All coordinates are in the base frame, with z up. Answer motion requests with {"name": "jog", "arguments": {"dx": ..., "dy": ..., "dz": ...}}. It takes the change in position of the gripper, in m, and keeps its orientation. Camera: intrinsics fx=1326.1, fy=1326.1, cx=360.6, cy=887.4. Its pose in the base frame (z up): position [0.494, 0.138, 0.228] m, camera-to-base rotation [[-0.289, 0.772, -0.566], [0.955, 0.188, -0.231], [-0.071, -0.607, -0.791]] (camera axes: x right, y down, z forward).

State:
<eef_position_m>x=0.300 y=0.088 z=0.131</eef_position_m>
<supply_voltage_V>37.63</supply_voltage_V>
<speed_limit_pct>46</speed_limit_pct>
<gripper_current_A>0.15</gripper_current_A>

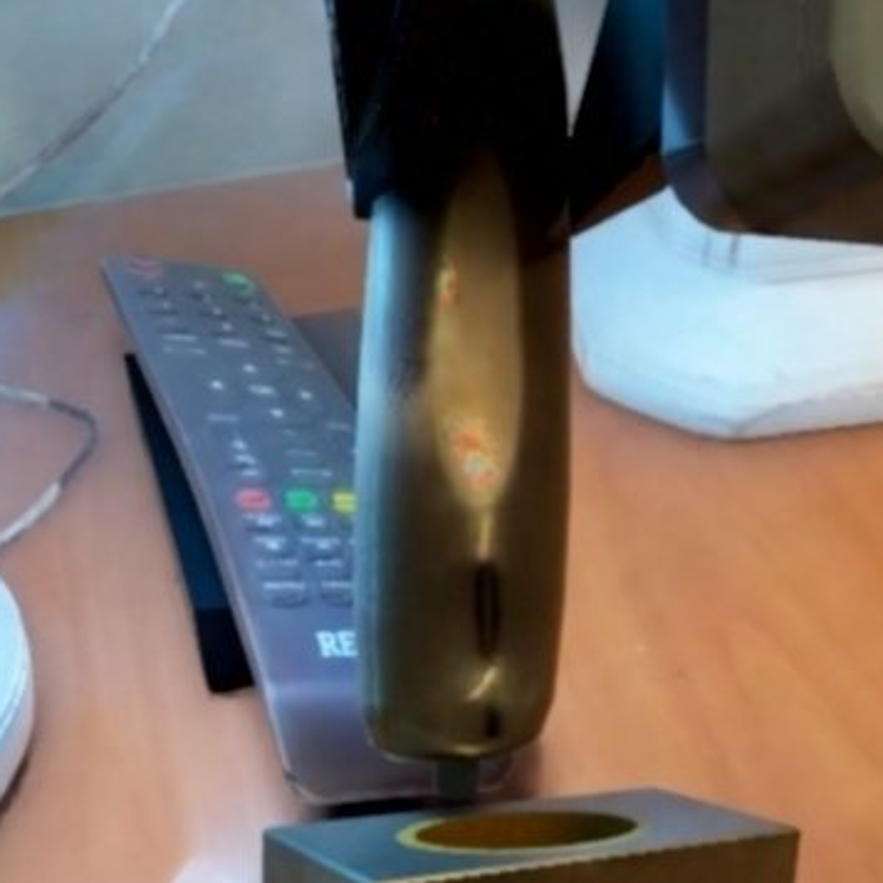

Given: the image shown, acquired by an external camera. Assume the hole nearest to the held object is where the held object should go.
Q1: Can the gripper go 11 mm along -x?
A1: {"name": "jog", "arguments": {"dx": -0.011, "dy": 0.000, "dz": 0.000}}
